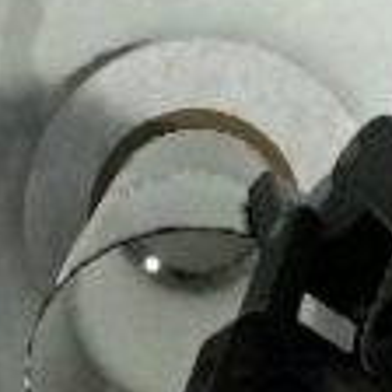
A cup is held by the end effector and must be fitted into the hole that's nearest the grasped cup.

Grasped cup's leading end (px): (197, 210)
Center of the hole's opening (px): (192, 221)
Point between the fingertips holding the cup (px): (199, 310)
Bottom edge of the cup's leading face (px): (196, 281)
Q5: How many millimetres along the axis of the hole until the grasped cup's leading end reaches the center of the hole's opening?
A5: Hard to tell when looking along the axis: roughly 0 to 23 mm. A side view would help.
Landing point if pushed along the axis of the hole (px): (206, 209)
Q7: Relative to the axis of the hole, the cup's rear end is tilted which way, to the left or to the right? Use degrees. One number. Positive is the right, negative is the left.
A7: 13.6
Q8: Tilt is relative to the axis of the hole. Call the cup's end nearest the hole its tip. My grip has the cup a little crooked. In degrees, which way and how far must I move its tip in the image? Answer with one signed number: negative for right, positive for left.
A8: -13.6°
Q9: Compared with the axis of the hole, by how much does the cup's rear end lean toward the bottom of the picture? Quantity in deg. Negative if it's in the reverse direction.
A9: 19.8
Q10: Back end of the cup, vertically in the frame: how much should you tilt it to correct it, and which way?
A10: 19.8°, up
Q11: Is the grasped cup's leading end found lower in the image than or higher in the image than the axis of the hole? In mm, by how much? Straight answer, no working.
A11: Higher, 4 mm
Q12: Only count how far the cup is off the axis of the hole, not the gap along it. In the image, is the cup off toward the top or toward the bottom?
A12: Top
